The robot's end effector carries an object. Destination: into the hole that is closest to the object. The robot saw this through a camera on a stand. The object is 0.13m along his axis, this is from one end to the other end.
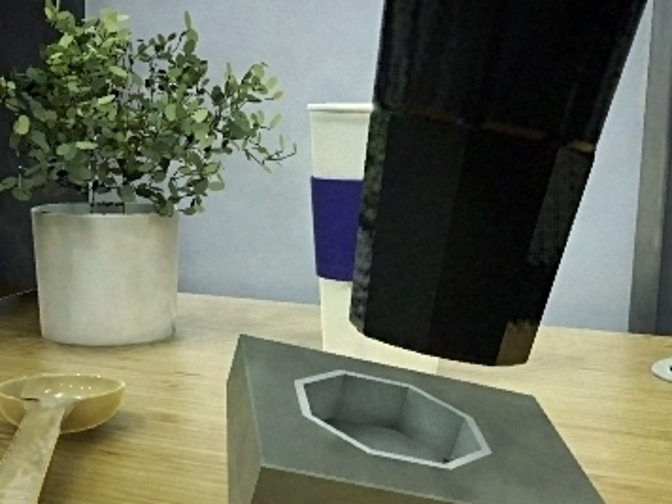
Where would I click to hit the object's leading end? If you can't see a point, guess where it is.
[435, 344]

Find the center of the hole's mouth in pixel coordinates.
[391, 416]

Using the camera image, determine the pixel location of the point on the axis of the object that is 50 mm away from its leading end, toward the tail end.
[473, 178]

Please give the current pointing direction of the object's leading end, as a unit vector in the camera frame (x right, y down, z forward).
[-0.20, 0.96, 0.18]

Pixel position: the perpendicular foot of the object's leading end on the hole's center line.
[416, 340]

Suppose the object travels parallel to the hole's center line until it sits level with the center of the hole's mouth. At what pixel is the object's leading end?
[410, 420]

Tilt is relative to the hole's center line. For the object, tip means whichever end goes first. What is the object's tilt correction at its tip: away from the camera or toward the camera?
The tip needs 10.4° away from the camera.

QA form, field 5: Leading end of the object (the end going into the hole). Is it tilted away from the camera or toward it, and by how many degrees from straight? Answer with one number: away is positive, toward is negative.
-10.4°

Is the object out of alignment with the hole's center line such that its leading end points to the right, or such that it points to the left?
right

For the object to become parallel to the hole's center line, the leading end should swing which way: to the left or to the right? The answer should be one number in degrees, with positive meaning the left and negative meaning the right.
5.3

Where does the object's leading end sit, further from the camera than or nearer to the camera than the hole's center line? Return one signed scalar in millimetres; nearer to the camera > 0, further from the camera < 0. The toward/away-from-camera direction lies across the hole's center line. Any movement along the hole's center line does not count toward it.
-2.0

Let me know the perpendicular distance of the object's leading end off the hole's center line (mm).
6.2 mm
